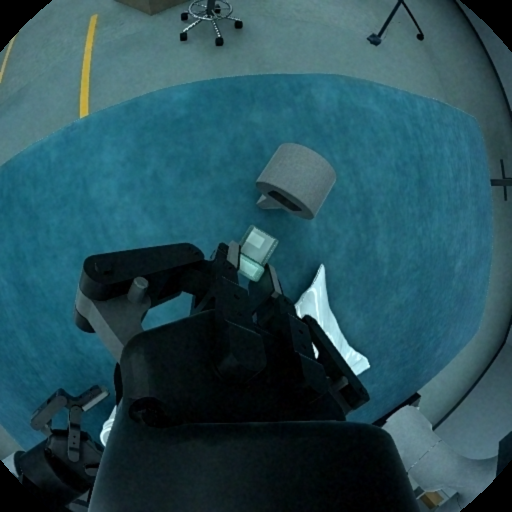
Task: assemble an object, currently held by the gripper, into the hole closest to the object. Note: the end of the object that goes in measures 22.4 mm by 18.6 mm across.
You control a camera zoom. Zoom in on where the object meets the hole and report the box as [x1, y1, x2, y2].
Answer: [220, 160, 350, 290]
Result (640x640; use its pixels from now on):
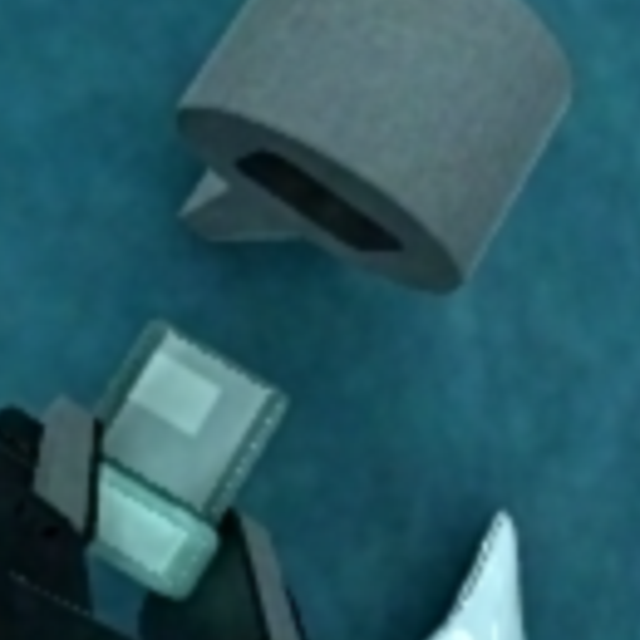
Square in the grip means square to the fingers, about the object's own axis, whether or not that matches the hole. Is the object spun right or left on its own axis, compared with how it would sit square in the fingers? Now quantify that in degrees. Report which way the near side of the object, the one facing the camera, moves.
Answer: 16 degrees left
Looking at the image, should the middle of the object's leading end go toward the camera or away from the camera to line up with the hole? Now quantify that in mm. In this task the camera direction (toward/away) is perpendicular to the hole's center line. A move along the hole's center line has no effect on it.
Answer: Can't tell exactly from this view: probably between 4.0 mm toward and 9.0 mm away. I'd look again from closer, or from another side.
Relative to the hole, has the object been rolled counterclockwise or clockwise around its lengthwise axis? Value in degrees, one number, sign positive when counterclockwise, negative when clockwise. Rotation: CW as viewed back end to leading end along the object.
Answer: 15
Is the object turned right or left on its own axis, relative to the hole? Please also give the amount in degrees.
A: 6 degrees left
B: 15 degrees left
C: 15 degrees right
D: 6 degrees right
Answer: B
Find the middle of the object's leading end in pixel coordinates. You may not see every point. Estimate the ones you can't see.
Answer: (219, 363)
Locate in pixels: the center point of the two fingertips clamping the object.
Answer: (122, 535)
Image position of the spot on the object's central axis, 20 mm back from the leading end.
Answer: (147, 483)
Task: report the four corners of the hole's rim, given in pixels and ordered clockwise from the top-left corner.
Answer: (227, 164), (268, 146), (412, 249), (357, 253)
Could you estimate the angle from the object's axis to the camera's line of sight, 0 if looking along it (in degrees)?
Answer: 81
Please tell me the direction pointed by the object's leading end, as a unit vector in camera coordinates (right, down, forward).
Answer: [0.51, -0.86, 0.05]
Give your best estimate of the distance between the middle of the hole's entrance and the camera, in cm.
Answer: 16.6 cm
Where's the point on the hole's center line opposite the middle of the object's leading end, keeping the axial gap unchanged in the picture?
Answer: (218, 364)
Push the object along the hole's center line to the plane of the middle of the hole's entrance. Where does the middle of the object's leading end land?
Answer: (319, 200)
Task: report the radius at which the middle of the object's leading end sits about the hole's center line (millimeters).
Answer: 2.6
